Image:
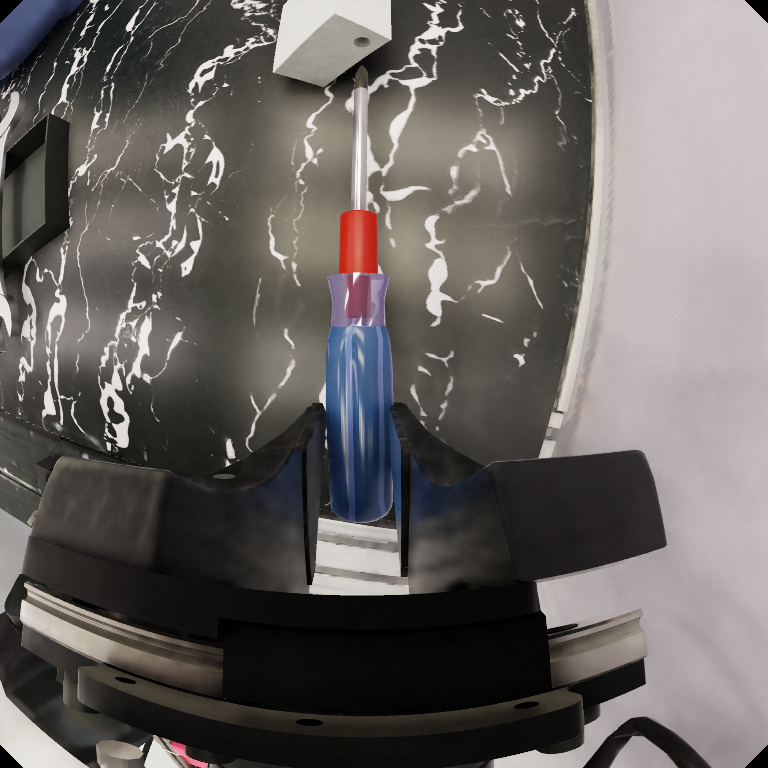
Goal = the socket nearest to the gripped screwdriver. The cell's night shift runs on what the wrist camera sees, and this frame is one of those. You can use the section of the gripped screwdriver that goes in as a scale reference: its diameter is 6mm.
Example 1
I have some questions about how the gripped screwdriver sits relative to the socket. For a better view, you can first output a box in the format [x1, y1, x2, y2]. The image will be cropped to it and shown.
[310, 10, 410, 110]
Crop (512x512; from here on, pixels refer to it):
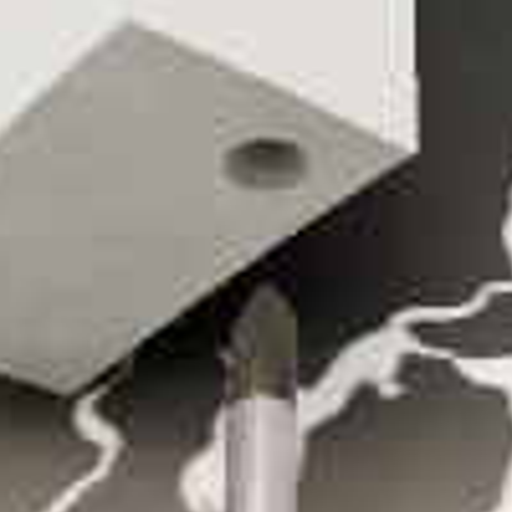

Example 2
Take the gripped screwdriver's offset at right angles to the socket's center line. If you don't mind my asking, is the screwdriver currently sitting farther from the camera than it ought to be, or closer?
closer

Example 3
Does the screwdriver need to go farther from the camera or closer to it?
Farther from the camera, by 3 mm.

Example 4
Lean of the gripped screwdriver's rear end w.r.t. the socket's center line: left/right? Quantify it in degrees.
left, 0.4°

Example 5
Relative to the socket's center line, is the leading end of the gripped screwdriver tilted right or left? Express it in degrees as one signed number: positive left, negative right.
-0.4
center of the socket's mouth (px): (266, 165)
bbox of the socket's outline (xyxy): [221, 139, 312, 191]
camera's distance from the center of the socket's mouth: 20.0 cm
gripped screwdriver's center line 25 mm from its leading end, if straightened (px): (261, 501)
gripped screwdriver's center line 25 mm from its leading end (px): (259, 493)
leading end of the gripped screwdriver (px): (265, 287)
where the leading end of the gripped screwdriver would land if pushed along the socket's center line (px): (268, 148)
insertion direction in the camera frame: [0.00, -0.98, -0.21]
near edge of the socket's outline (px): (267, 138)
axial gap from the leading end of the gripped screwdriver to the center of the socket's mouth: 19 mm
